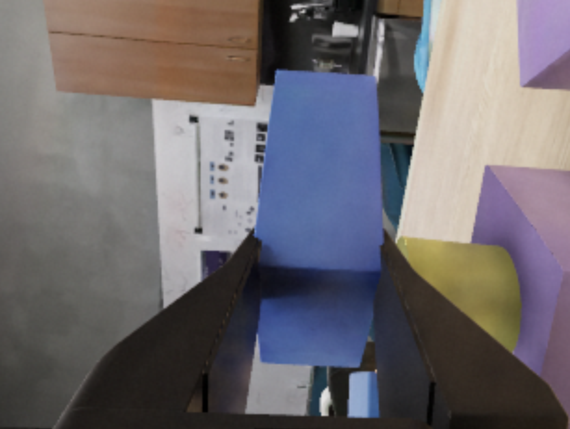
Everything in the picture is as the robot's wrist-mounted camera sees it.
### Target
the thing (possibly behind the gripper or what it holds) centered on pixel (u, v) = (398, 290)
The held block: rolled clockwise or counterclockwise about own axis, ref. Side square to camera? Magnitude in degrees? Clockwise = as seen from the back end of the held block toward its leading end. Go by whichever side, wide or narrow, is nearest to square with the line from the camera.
Counterclockwise, 32 degrees
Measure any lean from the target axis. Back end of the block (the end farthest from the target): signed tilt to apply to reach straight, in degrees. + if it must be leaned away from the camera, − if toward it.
-2°
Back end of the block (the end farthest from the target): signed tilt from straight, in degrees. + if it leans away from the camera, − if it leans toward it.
2°
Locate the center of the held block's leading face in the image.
[368, 221]
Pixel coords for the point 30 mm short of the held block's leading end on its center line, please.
[285, 218]
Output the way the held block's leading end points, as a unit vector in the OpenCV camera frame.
[1.00, 0.06, 0.04]
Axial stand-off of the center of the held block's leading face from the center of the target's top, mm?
12.5 mm
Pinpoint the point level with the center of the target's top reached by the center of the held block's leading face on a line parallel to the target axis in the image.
[402, 223]
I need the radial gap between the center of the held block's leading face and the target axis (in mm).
23.6 mm
